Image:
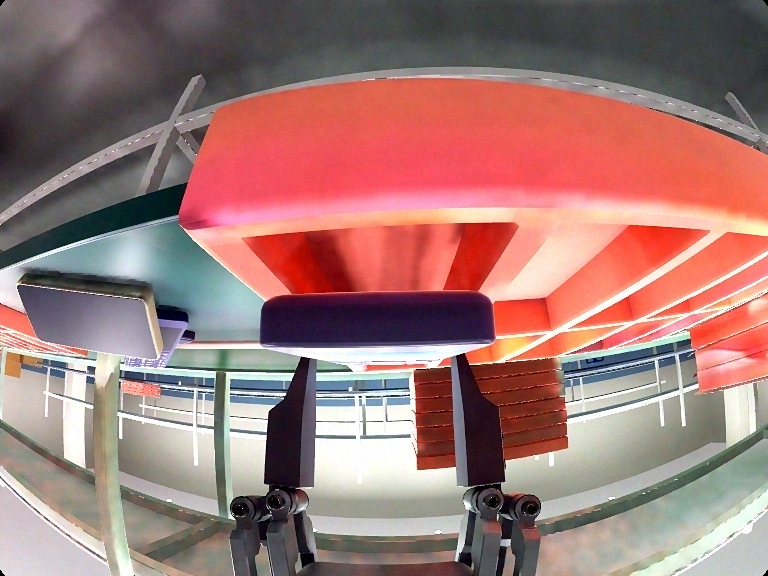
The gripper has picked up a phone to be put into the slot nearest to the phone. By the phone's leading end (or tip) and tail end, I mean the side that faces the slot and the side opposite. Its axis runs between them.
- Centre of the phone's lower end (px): (383, 327)
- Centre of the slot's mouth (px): (389, 312)
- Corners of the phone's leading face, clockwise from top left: (264, 290), (487, 284), (428, 340), (344, 342)
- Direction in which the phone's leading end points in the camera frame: [-0.02, -0.97, 0.25]
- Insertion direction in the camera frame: [-0.04, -0.94, 0.34]
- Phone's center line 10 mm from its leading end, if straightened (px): (384, 351)
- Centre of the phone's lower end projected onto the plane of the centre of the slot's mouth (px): (382, 313)
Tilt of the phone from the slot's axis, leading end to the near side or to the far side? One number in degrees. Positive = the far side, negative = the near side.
-5
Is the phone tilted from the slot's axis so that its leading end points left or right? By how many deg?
Right, 1 degree
